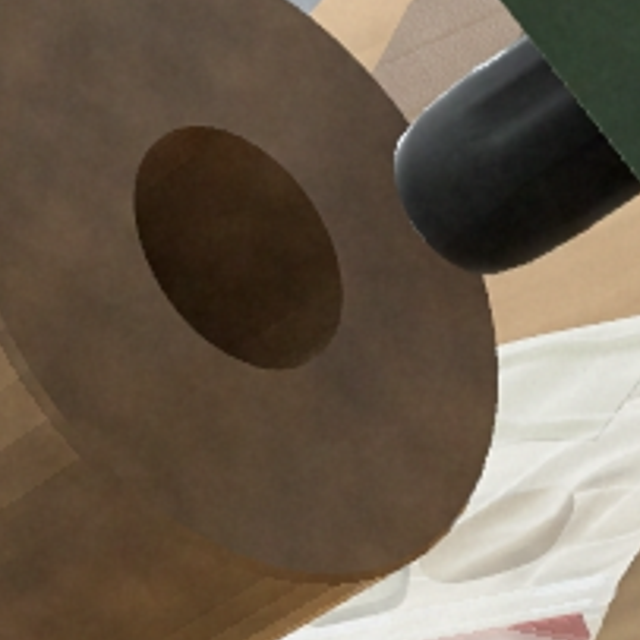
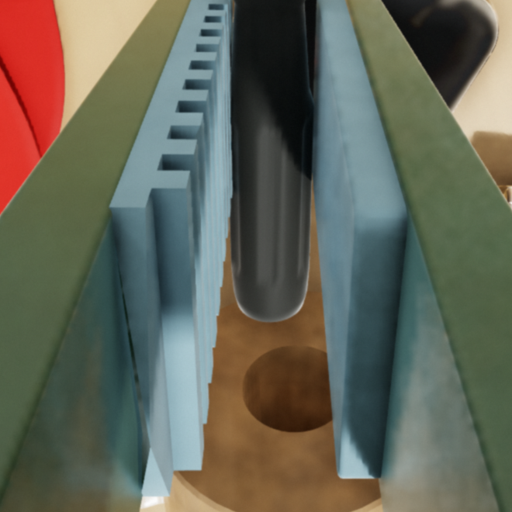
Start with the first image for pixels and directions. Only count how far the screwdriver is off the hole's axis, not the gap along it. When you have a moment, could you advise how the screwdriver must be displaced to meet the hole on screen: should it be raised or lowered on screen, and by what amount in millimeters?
Raised, 4.5 mm
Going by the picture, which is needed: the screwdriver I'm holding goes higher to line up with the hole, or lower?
higher
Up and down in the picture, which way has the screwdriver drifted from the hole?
Down
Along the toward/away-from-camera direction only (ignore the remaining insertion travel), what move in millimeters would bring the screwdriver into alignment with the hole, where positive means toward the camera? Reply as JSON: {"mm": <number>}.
{"mm": 3.7}
